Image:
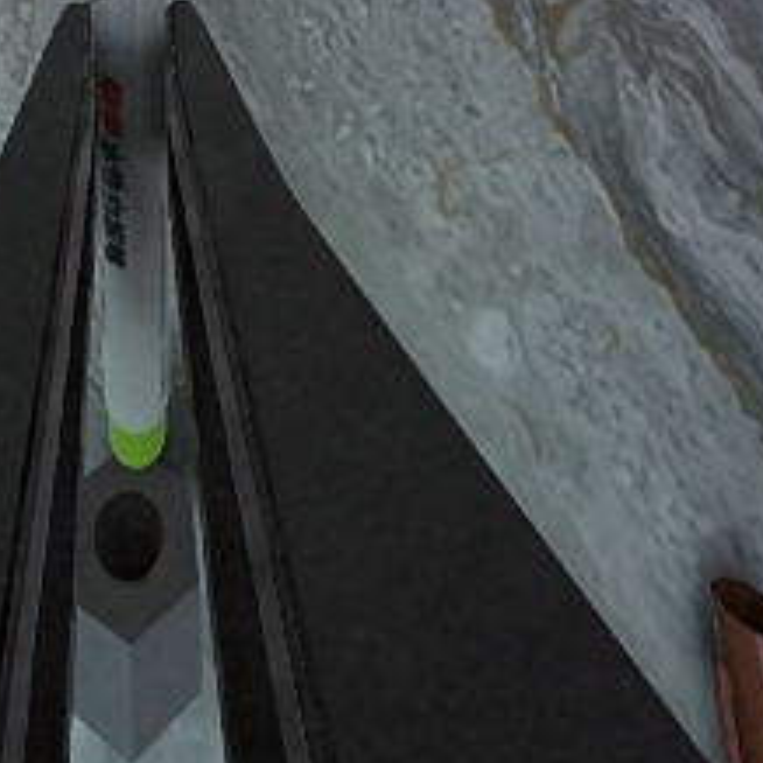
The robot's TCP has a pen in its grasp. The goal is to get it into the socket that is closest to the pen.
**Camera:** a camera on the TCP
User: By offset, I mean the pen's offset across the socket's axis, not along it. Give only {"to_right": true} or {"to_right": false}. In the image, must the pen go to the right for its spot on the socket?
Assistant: {"to_right": false}
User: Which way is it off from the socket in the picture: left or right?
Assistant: Right
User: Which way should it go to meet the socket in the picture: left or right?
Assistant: Left
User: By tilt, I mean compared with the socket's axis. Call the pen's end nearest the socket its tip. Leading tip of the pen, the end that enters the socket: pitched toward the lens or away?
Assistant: Away
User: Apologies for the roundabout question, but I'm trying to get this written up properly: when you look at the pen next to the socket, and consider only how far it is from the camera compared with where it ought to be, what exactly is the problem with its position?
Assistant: It's too close to the camera
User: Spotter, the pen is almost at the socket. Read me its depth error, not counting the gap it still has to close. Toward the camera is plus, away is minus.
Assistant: +3 mm
